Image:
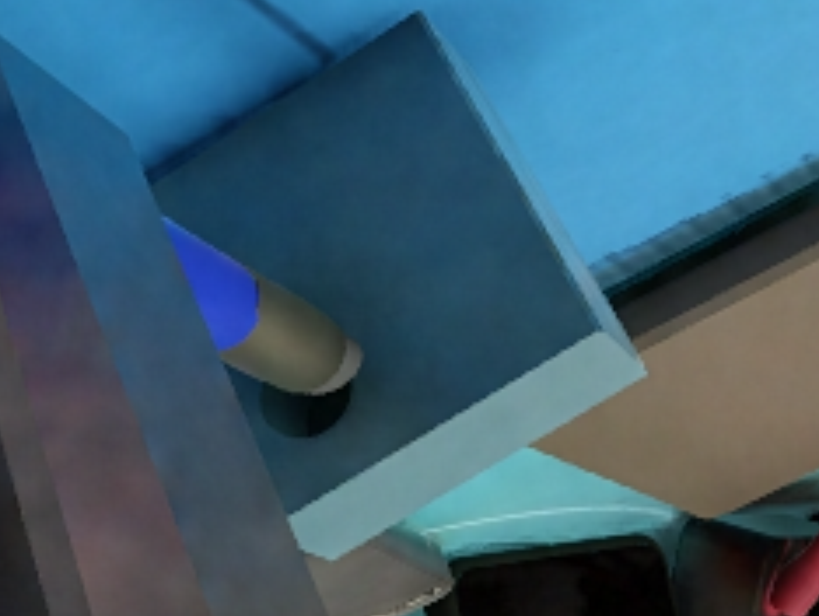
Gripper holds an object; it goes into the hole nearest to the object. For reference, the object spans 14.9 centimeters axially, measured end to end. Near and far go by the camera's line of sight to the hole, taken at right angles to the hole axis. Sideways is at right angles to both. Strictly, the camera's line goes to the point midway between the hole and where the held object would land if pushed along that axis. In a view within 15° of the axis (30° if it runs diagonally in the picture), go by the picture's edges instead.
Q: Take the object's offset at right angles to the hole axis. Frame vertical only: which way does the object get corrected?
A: Toward the bottom
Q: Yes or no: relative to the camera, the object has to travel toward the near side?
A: No
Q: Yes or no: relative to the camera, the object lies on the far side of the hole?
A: No
